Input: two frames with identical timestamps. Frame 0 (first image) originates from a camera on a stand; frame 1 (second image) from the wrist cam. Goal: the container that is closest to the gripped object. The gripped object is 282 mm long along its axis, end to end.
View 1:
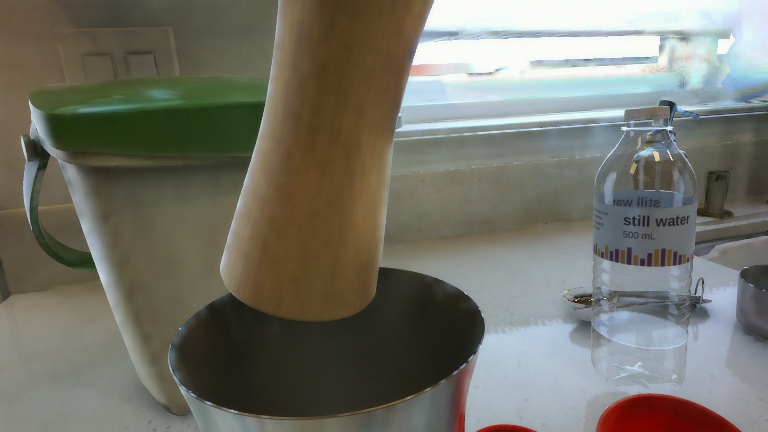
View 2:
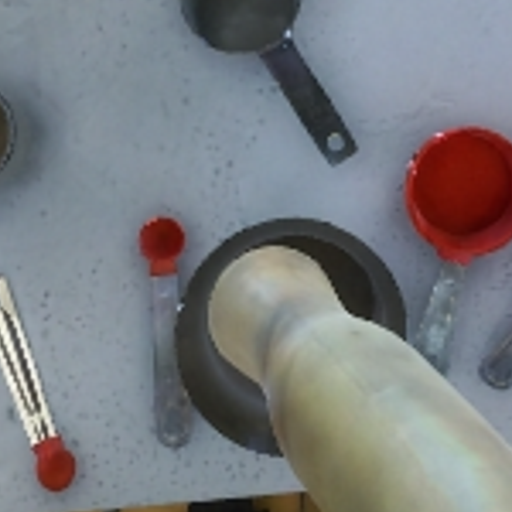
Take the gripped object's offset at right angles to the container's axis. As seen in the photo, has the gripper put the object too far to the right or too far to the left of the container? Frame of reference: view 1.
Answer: It has put it too far to the left.
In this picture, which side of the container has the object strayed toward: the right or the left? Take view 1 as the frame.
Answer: It has strayed toward the left.
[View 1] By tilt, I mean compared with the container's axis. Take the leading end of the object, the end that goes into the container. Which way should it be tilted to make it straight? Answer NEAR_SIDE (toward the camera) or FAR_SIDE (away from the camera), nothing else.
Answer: NEAR_SIDE
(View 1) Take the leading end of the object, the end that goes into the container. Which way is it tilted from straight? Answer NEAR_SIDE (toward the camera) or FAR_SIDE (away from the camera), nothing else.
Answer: FAR_SIDE
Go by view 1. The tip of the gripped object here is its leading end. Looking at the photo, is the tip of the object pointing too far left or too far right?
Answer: It's pointing too far left.
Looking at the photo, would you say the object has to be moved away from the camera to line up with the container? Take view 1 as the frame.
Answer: No
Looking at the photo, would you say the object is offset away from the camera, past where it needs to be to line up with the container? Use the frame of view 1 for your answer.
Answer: Yes
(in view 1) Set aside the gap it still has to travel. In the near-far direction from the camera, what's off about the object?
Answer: It's too far from the camera.
